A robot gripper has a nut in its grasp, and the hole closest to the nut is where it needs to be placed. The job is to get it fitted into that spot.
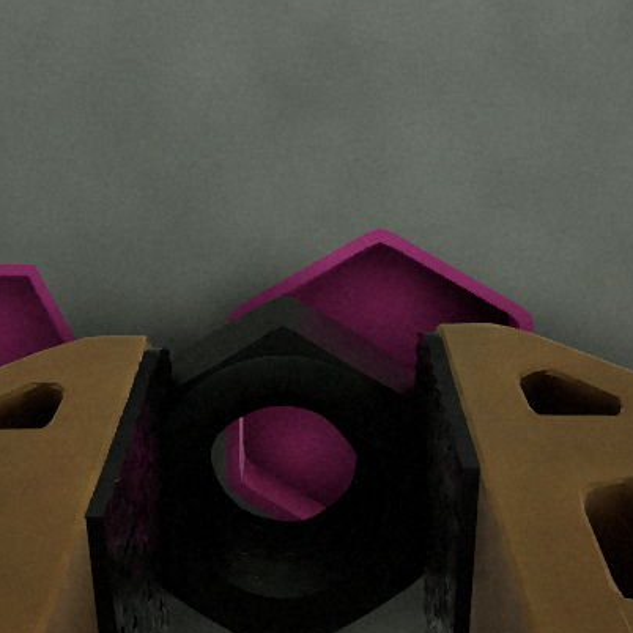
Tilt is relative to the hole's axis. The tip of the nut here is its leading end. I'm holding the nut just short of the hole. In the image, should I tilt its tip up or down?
Down

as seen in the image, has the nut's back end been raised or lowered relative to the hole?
it's been lowered.

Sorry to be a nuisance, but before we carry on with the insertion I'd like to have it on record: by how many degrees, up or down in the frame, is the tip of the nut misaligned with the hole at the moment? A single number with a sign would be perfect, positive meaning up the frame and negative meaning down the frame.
+3°

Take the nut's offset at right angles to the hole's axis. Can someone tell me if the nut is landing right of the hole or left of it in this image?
It's landing left of it.
